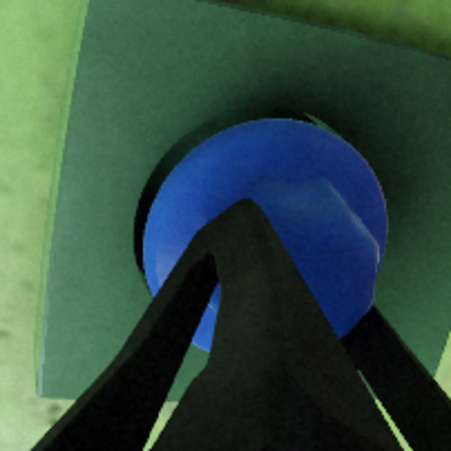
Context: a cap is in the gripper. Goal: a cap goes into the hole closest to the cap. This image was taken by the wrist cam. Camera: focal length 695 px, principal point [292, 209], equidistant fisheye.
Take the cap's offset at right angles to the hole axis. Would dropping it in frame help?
Yes
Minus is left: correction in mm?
1.7 mm
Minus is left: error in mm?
-1.7 mm
